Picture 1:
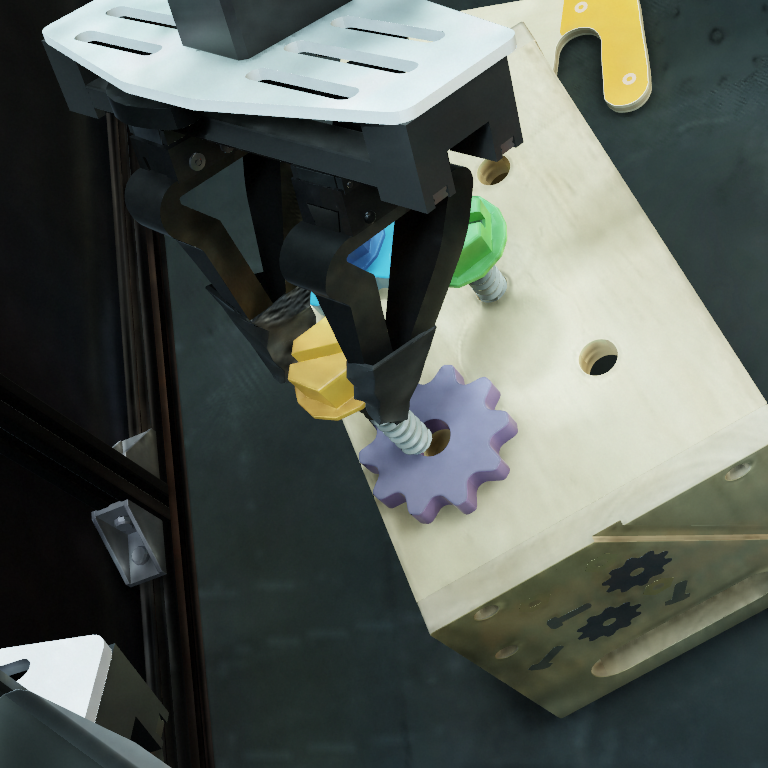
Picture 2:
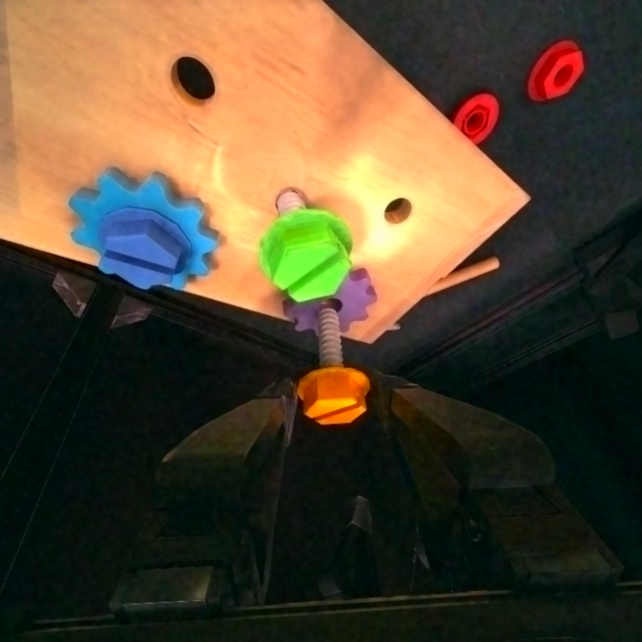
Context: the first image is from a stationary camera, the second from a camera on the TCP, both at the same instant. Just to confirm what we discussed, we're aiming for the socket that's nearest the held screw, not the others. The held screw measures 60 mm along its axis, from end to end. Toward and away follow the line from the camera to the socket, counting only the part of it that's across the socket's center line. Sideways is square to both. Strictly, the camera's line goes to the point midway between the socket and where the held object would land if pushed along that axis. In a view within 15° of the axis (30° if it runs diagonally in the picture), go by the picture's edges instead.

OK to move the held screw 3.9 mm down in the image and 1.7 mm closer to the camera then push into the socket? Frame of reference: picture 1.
Not yet. That move goes the wrong way. Tilt the held screw's back end 7 deg closer to the camera, pivoting on its leading end. Shift the held screw 3.9 mm up in the image and 1.7 mm closer to the camera. Then guide it straight in.
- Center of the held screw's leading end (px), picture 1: (418, 440)
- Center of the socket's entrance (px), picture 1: (431, 437)
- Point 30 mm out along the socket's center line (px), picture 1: (392, 399)
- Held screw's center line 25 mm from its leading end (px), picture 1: (380, 404)
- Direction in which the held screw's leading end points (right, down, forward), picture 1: [0.49, 0.49, 0.72]
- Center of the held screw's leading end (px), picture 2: (327, 314)
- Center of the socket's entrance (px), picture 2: (331, 307)
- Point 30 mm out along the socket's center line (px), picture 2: (341, 349)
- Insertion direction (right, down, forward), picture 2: [-0.15, -0.75, 0.65]
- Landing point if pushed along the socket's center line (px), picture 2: (326, 311)
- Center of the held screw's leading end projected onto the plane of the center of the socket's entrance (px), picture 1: (420, 443)
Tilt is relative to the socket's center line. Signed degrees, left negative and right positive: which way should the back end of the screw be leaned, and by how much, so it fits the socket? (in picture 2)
+6°
